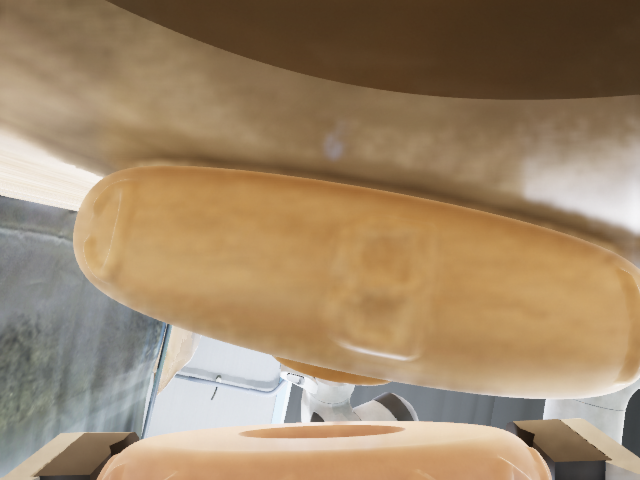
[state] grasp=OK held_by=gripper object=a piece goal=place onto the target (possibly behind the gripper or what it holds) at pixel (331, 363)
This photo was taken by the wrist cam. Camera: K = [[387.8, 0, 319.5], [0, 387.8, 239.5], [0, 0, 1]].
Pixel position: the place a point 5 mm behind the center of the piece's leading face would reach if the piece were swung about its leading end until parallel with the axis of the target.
(317, 456)

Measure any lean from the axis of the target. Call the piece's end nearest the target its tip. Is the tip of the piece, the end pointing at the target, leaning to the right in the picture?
No

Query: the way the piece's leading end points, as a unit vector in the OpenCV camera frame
[-0.03, -0.92, 0.38]

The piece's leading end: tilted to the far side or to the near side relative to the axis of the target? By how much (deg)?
19° to the far side

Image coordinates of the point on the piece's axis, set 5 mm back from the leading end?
(322, 459)

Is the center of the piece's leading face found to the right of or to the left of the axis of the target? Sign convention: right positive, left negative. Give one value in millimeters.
0.5

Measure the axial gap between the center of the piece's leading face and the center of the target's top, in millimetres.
13.0

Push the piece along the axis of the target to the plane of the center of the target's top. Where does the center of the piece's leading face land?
(334, 364)

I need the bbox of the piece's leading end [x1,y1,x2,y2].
[123, 420, 520, 454]

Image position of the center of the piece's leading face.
(321, 430)
